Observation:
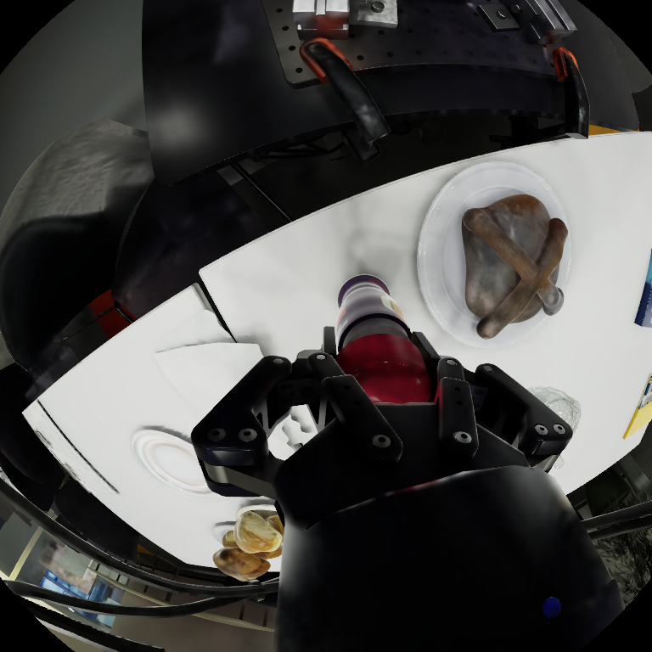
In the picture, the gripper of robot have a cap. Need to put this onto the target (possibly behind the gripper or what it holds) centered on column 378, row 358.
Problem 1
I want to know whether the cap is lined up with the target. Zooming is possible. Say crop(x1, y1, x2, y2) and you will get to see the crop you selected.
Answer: crop(290, 280, 440, 430)
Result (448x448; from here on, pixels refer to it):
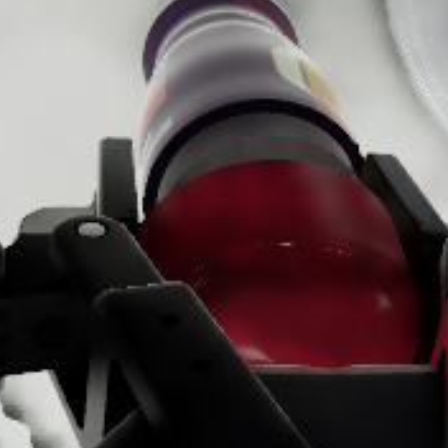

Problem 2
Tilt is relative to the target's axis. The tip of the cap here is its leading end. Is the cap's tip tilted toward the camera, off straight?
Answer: Yes.

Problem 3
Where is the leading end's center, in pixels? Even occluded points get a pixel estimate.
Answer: (261, 274)

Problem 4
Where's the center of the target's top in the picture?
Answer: (264, 233)

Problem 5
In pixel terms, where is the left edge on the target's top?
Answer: (159, 257)

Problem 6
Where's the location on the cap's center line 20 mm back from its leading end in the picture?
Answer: (276, 354)

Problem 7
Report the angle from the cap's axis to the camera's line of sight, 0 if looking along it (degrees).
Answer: 42.2°

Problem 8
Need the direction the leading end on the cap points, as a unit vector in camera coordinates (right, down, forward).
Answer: [0.02, -0.53, 0.85]

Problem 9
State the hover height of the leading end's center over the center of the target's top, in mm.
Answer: 14.0 mm

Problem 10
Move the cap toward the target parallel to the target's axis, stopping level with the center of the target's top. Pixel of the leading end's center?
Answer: (253, 235)
